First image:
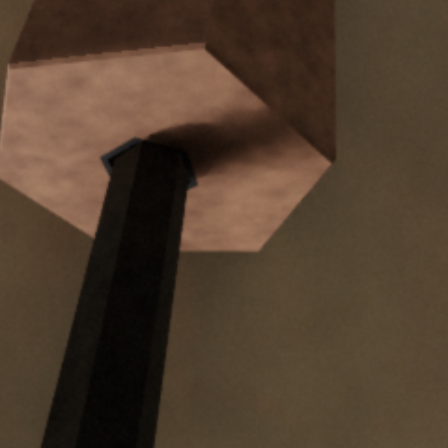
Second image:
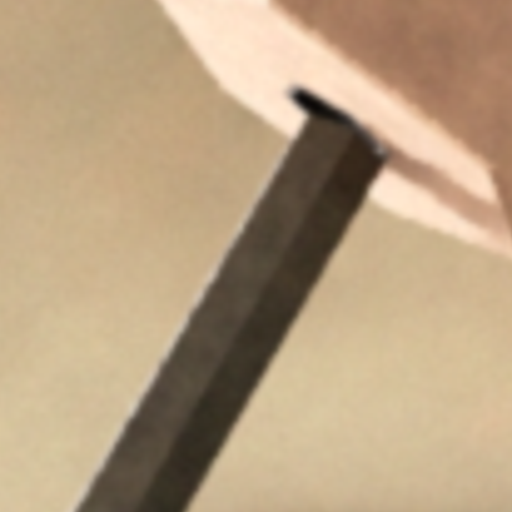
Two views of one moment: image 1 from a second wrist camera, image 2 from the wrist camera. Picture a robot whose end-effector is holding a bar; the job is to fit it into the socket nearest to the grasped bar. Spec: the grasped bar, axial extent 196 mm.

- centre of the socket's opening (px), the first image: (149, 171)
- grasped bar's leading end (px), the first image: (151, 170)
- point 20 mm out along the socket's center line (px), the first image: (122, 302)
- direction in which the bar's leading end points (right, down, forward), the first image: [0.17, -0.68, 0.72]
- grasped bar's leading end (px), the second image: (341, 144)
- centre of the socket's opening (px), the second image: (337, 123)
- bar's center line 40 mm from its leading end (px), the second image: (137, 494)
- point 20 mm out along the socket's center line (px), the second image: (222, 285)
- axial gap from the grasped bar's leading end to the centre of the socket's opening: 1.9 mm
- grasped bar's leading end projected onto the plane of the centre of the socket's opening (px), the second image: (352, 128)
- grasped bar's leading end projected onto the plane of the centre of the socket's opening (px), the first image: (154, 158)
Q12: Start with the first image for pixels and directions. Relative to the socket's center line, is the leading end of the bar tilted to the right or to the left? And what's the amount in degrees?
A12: 0 degrees
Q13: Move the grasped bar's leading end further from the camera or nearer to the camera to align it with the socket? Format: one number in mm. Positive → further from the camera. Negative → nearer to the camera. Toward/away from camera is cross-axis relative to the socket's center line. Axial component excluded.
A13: 2.9
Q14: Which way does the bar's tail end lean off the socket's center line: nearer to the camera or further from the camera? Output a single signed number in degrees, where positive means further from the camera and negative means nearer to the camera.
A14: -10
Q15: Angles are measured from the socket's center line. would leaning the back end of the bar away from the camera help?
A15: yes
